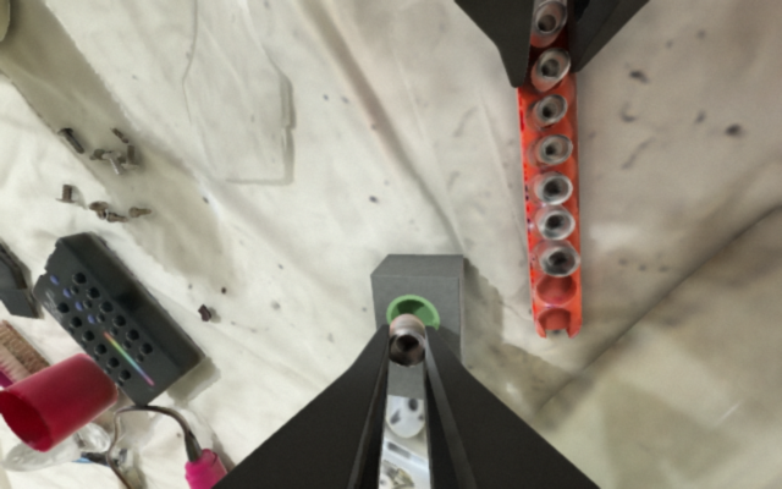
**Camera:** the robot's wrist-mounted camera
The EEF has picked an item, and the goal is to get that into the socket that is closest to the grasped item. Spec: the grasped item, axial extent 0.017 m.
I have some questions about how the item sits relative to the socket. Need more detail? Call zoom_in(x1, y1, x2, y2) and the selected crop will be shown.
zoom_in(350, 280, 480, 410)
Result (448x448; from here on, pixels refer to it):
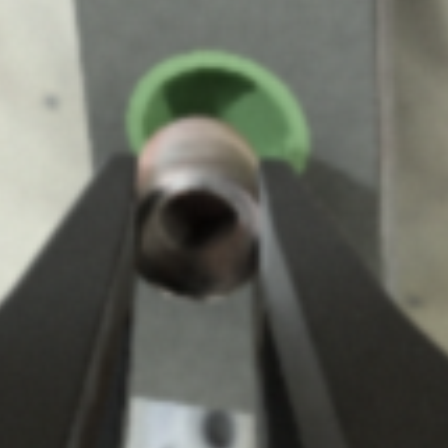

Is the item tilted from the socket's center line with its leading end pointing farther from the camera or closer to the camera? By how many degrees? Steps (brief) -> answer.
Leading end at (198, 176)
10 mm back along its center line: (199, 210)
If it were straight, that would be at (176, 229)
The difference has a component of 23.7 px closer to the camera
At about 7.98 px/mm, that's 23.7 / 7.98 = 3.0 mm
Its tail end leans asin(3.0 / 10) = 17° that way, so its leading end points farther from the camera
Answer: Farther, 17°

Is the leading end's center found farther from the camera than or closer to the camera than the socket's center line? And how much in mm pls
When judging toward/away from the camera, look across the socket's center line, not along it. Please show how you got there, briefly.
Leading end at (198, 176), socket at (215, 133)
Gap along the axis ≈ 9.7 mm
Pushed straight in, it lands at (216, 132)
Its miss has a component of 1.6 px closer to the camera
Scale that way ≈ 7.09 px/mm
Offset = 1.6 / 7.09 = 0.2 mm
Answer: Closer, 0.2 mm
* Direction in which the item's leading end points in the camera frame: [0.04, -0.07, 1.00]
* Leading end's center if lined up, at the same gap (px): (197, 178)
